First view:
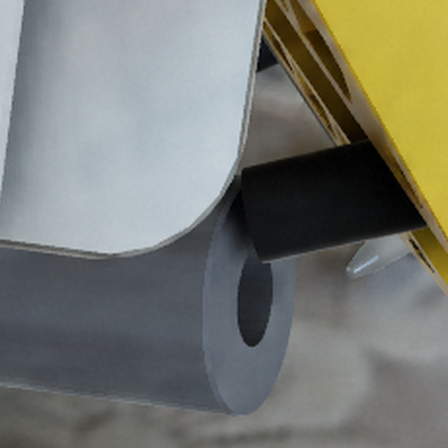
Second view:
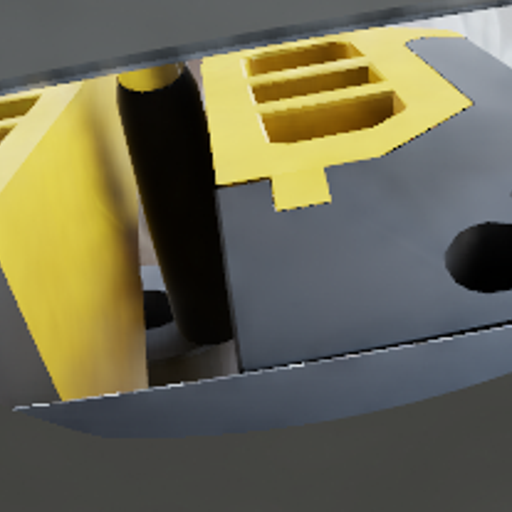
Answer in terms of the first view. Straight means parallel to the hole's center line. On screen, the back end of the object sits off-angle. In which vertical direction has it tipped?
Up
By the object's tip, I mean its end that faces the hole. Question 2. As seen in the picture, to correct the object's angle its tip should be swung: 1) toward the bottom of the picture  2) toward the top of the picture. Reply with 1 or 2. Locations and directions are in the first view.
2
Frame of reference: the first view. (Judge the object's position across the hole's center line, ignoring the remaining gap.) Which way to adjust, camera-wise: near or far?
Far.
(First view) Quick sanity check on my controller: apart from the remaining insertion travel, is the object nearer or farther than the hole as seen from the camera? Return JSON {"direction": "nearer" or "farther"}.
{"direction": "nearer"}
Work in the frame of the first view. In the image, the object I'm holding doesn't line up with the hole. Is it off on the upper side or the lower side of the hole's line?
upper
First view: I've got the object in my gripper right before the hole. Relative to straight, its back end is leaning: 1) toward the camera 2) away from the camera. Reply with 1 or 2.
2
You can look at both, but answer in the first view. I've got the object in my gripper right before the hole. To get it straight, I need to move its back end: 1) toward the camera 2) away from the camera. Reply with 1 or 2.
1
